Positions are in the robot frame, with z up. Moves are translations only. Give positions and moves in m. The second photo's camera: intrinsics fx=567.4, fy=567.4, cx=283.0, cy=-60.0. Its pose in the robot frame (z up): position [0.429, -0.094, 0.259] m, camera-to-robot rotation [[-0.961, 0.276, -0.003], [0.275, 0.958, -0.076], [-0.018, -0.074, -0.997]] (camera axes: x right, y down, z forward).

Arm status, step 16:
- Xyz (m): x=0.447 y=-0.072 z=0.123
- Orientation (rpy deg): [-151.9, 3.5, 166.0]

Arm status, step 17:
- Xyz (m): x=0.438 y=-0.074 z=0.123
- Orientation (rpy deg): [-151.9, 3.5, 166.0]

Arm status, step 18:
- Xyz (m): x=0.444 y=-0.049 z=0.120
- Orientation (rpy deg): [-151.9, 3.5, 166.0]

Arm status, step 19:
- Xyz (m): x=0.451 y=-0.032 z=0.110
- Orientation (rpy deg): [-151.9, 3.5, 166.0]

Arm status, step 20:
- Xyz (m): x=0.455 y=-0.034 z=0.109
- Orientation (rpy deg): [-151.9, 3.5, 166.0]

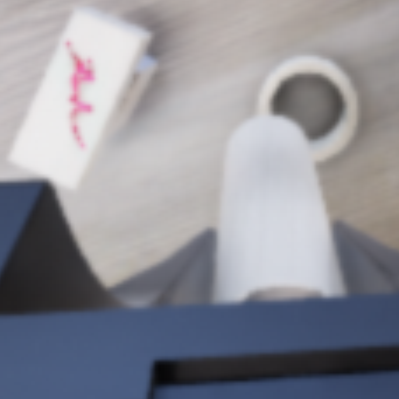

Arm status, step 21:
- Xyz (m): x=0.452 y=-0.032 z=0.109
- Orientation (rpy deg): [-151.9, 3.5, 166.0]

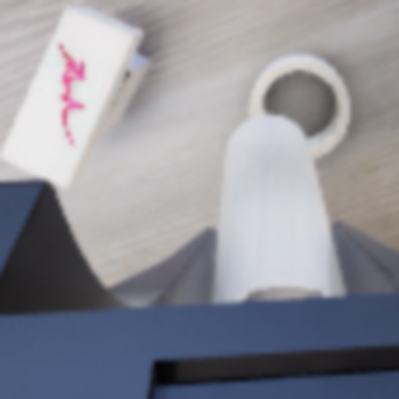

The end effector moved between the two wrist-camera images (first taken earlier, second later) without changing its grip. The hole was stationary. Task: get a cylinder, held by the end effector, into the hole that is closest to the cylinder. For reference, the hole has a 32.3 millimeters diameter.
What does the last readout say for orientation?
[-151.9, 3.5, 166.0]
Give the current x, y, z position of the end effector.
x=0.452 y=-0.032 z=0.109
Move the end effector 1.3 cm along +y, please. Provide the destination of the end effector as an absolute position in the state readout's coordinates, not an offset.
x=0.452 y=-0.019 z=0.109
